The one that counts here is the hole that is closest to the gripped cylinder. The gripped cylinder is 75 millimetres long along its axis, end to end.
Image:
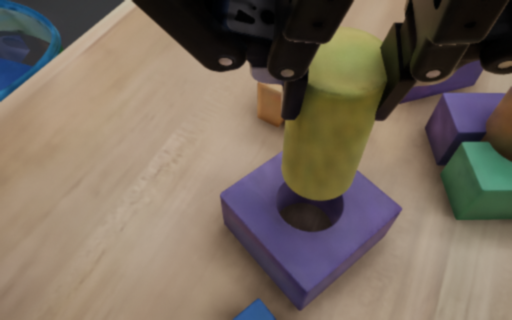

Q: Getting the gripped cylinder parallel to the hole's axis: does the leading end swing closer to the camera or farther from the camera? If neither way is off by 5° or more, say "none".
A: none

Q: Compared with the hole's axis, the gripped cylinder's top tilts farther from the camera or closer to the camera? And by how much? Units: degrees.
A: 1° closer

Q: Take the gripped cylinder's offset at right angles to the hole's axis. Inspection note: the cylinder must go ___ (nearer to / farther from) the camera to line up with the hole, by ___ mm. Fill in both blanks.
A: Nearer to, 4.0 mm

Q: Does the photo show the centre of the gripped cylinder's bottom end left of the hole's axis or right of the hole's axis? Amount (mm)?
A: 0.4 mm right
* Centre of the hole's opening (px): (309, 200)
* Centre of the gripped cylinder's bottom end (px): (317, 169)
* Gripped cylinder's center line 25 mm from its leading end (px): (323, 140)
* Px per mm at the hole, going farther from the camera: 1.5
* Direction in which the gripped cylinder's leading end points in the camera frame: [0.01, 0.57, 0.82]
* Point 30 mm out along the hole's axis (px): (316, 172)
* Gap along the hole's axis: 27.0 mm
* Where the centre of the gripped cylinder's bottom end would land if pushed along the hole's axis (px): (311, 195)
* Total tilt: 1°
